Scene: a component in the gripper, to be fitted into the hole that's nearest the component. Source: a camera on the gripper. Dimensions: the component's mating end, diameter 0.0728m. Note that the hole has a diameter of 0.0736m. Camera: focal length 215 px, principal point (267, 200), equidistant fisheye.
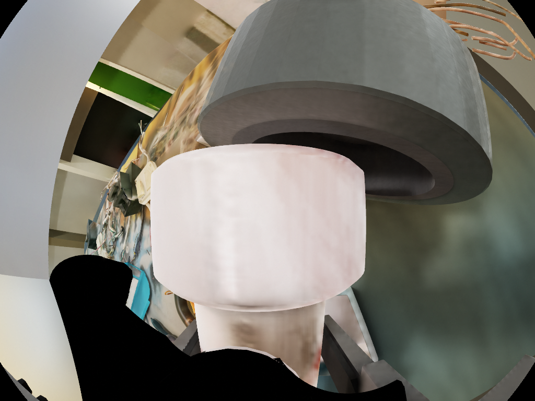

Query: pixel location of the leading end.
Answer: (257, 172)
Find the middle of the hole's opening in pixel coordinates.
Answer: (340, 173)
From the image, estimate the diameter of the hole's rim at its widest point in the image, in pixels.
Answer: 188 px
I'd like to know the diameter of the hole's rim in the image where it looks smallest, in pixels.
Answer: 53 px
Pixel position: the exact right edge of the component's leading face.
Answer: (354, 170)
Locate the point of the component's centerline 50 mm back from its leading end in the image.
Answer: (259, 307)
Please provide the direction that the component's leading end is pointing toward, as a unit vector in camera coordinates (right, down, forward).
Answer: [-0.01, -1.00, 0.05]
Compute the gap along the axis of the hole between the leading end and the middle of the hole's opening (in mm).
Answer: 9 mm
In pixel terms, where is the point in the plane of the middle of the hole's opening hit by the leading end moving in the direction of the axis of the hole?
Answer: (263, 150)
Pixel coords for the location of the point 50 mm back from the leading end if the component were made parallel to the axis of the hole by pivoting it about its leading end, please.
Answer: (227, 302)
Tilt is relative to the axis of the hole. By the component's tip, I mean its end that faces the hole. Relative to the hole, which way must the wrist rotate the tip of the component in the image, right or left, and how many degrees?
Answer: Right, 14 degrees
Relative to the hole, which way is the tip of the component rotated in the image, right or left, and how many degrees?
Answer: Left, 14 degrees
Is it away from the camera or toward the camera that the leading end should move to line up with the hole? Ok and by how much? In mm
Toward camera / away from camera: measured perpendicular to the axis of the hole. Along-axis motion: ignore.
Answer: away, 8 mm
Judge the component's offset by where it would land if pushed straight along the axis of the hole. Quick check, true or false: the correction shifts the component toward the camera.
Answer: False
